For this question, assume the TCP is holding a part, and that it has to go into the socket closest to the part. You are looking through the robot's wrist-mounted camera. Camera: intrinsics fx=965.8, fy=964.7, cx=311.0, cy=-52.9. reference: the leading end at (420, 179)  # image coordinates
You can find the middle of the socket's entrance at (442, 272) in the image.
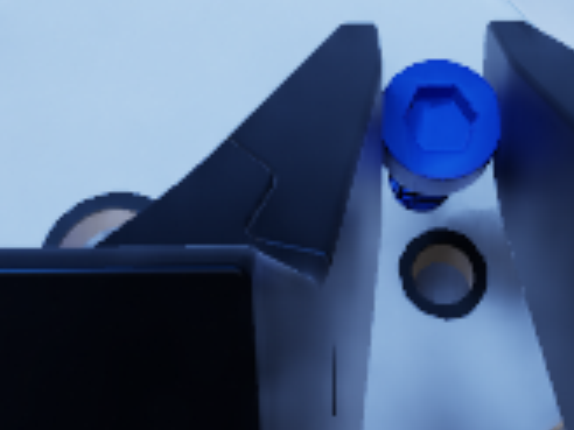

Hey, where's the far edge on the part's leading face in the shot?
(422, 147)
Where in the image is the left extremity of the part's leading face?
(388, 176)
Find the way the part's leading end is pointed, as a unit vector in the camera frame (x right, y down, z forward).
[0.04, 0.45, 0.89]
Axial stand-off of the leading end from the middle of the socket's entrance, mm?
21.8 mm
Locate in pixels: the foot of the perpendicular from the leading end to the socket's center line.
(448, 220)
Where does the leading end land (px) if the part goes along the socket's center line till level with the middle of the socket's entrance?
(418, 235)
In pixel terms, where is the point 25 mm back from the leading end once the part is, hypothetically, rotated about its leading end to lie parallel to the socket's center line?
(423, 91)
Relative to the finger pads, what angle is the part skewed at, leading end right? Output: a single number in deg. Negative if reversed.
0
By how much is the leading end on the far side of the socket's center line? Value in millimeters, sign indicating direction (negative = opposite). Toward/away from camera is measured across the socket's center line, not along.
5.0
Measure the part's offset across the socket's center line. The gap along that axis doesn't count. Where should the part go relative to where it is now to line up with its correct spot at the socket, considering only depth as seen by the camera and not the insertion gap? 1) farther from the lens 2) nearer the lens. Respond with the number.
2
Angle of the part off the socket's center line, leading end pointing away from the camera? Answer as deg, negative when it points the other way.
8
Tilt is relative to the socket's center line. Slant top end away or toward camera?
away
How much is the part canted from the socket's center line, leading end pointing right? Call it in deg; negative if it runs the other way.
-3
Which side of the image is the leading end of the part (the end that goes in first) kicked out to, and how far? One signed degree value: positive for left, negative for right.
3°
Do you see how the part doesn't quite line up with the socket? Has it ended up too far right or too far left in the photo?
It's ended up too far left.
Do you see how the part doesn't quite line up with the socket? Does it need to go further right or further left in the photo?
It needs to go further right.
